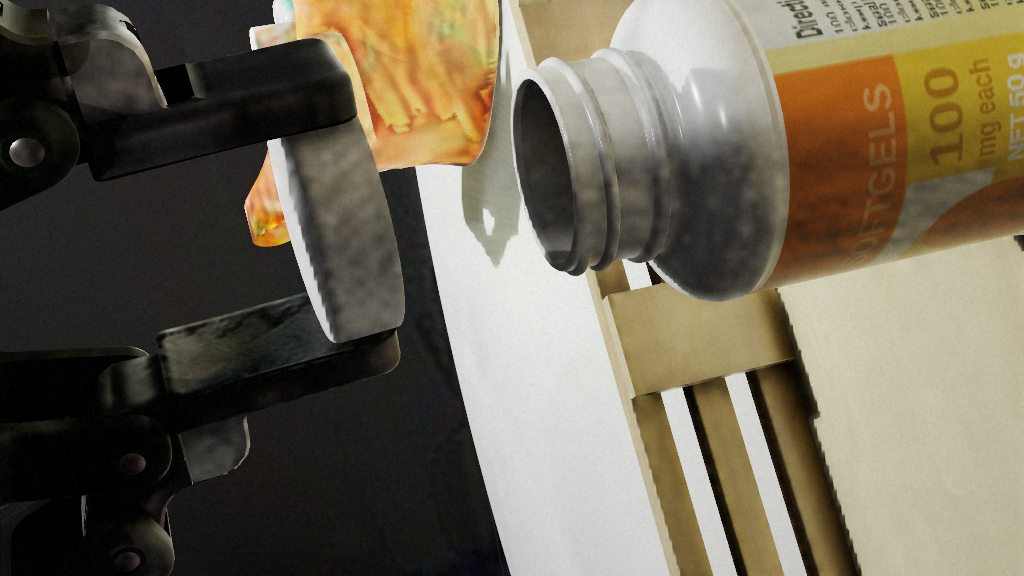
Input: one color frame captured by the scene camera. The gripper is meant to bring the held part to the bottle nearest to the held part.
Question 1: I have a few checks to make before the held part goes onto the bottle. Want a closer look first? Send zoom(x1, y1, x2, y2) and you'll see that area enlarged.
zoom(270, 0, 680, 410)
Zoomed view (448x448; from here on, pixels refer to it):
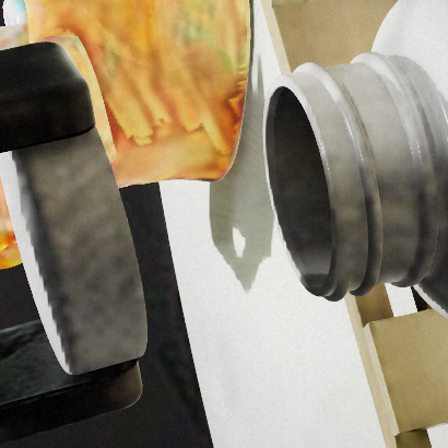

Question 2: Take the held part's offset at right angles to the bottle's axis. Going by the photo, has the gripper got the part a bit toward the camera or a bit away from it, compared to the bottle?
A bit toward the camera, 4.2 mm.

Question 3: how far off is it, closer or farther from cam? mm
closer, 4.2 mm

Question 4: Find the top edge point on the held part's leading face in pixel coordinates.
(67,88)

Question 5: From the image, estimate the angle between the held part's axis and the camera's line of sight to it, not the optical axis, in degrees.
81°

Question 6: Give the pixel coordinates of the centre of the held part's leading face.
(103,224)

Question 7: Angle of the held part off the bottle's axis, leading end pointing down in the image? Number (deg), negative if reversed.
-4

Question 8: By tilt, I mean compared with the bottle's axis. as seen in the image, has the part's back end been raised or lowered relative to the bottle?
it's been lowered.

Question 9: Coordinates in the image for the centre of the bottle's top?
(296,187)

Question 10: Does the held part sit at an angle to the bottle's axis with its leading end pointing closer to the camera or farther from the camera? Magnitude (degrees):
Farther, 2°

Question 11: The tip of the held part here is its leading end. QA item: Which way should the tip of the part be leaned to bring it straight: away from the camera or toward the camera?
The tip should be leaned 2° toward the camera.

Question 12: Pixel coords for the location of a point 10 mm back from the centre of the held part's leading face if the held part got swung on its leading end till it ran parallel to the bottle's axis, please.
(36,236)

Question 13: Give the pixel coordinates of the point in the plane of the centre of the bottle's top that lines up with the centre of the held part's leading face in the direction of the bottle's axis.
(303,186)

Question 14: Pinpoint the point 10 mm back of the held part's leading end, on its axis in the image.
(37,241)

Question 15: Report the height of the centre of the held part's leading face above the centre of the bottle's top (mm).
31.3 mm

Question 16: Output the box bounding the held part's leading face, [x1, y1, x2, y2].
[63, 87, 147, 356]

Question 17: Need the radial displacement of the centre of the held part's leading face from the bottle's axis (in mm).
4.2 mm
